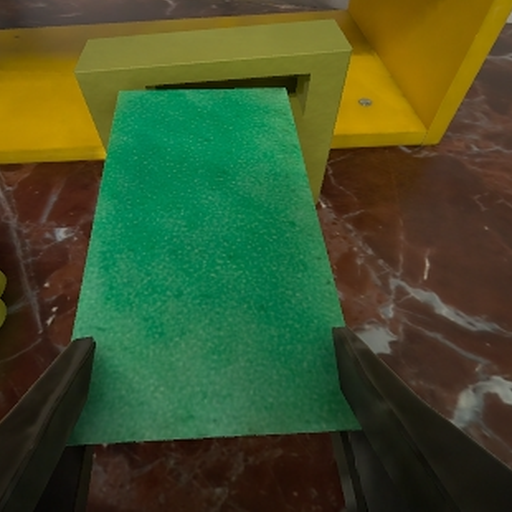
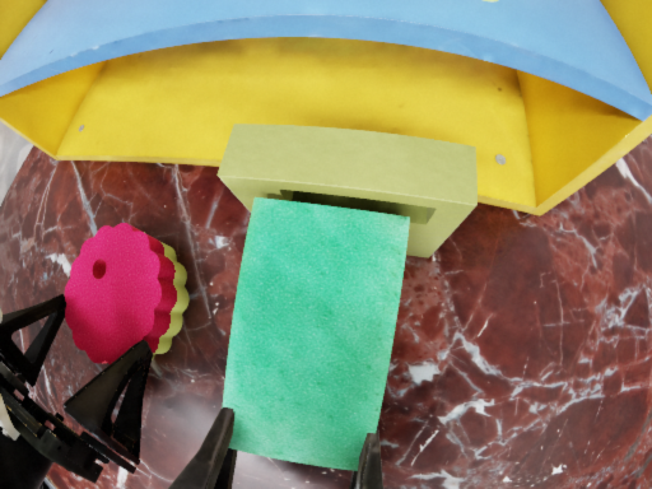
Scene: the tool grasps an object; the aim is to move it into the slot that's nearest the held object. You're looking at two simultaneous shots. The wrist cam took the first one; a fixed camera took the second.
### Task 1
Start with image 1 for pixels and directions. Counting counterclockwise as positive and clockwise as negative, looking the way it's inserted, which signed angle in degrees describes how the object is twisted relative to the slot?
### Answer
-4.4°
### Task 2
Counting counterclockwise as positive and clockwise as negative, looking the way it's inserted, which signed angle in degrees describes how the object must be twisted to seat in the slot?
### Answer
4.4°
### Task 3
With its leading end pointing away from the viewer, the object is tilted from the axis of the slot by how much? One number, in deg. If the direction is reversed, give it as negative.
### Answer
-5.8
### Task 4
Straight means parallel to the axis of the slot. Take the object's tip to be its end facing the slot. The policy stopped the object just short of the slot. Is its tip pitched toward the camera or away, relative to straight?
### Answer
Its tip is pitched toward the camera.
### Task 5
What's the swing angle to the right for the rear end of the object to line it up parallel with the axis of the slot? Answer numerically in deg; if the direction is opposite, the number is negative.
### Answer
-0.2
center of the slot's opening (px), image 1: (228, 101)
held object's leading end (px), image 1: (203, 108)
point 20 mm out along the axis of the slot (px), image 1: (231, 130)
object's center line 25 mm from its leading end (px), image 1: (205, 151)
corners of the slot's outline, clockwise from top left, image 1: (145, 85), (310, 72), (304, 116), (155, 128)
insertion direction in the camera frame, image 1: [-0.03, -0.73, 0.68]
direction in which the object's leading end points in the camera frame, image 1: [-0.04, -0.80, 0.60]
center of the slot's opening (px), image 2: (357, 207)
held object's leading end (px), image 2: (332, 211)
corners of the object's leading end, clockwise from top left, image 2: (254, 195), (410, 217), (400, 227), (265, 208)
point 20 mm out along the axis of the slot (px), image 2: (351, 249)
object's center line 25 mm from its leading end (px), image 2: (323, 265)
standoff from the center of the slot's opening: 4 mm
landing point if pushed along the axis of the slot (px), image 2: (333, 204)
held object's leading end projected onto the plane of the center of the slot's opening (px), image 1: (203, 103)
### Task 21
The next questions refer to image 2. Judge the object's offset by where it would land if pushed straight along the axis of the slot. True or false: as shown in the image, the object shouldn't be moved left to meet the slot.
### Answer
True
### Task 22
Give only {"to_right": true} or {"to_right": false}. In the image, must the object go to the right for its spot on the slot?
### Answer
{"to_right": true}
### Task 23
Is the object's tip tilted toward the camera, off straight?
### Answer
Yes.
